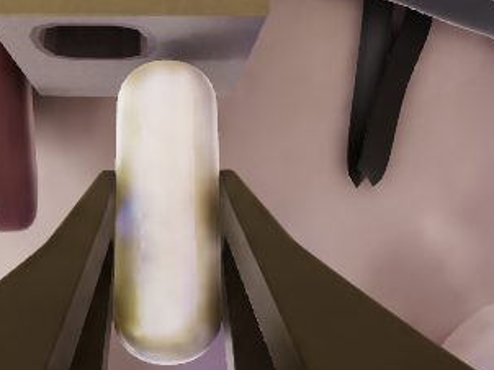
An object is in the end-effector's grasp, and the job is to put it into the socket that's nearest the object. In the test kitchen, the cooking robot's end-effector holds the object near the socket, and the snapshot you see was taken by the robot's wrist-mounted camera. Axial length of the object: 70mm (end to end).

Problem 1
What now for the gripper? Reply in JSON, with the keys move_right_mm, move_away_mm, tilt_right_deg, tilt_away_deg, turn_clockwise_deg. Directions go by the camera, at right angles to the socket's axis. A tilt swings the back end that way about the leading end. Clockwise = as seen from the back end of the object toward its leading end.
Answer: {"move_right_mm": -17.6, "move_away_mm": -5.4, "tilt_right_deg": 0, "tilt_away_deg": 2, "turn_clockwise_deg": 0}

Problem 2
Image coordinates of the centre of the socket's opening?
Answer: (93, 43)

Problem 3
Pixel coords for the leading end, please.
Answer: (166, 64)

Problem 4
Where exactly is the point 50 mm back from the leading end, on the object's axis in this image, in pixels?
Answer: (167, 275)

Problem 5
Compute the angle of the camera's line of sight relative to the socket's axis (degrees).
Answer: 68 degrees

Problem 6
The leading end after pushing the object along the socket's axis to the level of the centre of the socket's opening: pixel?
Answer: (166, 53)
